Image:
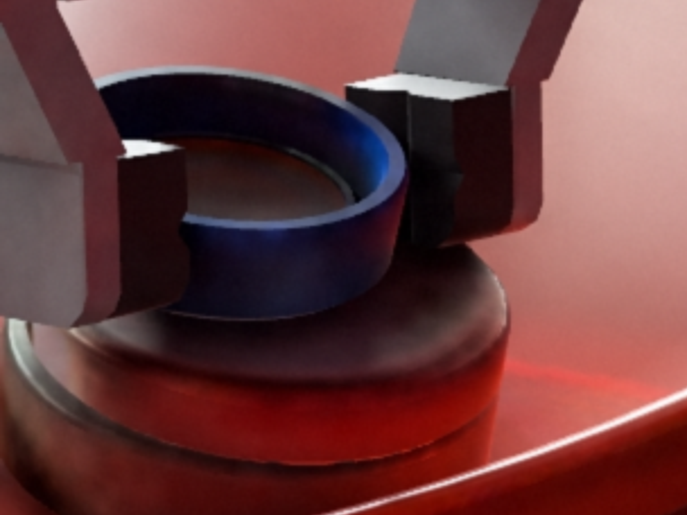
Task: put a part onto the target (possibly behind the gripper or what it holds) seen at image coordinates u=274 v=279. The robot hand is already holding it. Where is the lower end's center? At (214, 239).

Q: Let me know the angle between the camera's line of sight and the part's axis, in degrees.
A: 63
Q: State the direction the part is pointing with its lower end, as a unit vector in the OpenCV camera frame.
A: [-0.16, 0.89, 0.43]
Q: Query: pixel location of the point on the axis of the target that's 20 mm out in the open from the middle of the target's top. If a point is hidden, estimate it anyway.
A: (295, 119)
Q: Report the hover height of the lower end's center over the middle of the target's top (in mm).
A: 1.5
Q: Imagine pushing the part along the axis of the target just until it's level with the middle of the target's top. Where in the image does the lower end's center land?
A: (213, 251)
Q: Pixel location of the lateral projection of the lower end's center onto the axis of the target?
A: (276, 267)
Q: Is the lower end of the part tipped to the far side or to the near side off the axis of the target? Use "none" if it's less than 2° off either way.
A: none
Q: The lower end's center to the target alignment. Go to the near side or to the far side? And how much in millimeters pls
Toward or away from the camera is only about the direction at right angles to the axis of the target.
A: 4.7 mm to the near side
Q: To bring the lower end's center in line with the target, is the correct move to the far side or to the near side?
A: Near side
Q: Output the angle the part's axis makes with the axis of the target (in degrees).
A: 0
